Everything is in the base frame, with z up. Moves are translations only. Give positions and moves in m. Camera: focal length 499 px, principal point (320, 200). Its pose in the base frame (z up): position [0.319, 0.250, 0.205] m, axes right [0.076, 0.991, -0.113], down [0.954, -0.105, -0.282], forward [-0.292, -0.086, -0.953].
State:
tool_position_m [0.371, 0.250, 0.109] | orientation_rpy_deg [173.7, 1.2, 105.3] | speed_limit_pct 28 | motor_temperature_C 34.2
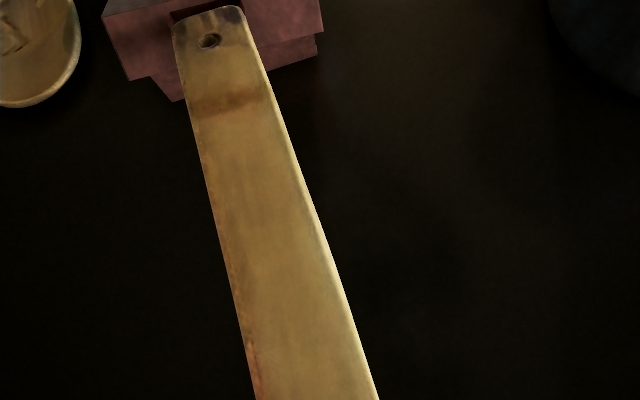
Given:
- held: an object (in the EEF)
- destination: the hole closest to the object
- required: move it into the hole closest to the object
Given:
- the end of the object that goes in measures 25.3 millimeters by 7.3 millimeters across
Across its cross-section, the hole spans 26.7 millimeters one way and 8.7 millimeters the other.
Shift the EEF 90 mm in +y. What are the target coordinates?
[0.371, 0.340, 0.109]
